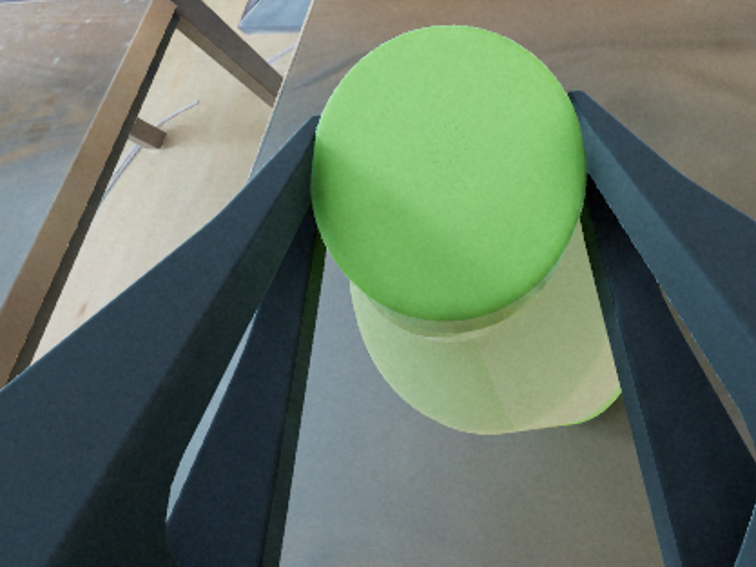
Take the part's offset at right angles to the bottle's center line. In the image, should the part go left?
Yes
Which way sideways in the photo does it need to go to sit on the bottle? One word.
left
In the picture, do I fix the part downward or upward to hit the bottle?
Fix it downward in the picture.
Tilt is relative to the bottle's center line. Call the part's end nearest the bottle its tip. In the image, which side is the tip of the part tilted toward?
Left
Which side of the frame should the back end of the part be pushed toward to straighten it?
Left
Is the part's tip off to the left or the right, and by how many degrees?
The left, 12°
